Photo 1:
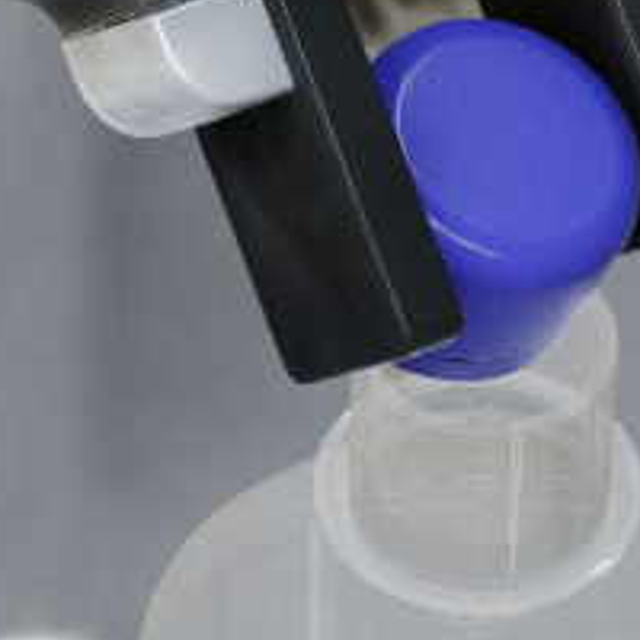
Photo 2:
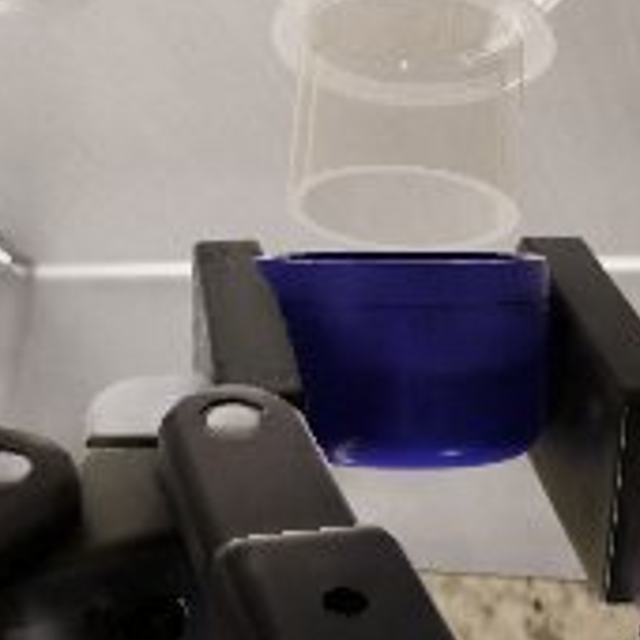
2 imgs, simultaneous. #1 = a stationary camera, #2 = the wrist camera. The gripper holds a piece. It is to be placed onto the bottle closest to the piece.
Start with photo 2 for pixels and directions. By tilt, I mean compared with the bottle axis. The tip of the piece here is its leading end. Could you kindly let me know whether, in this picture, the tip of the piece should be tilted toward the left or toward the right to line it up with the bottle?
The tip should be tilted toward the right.
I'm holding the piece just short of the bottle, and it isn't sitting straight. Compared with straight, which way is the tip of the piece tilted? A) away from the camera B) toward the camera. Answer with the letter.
B
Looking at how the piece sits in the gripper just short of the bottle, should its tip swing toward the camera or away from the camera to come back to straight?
Its tip should swing 22° away from the camera.
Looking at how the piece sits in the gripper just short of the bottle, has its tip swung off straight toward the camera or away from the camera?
Its tip has swung 22° toward the camera.
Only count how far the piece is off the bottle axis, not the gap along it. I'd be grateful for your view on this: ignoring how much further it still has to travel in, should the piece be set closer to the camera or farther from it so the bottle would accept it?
farther
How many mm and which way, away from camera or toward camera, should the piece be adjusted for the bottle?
7.1 mm away from the camera.
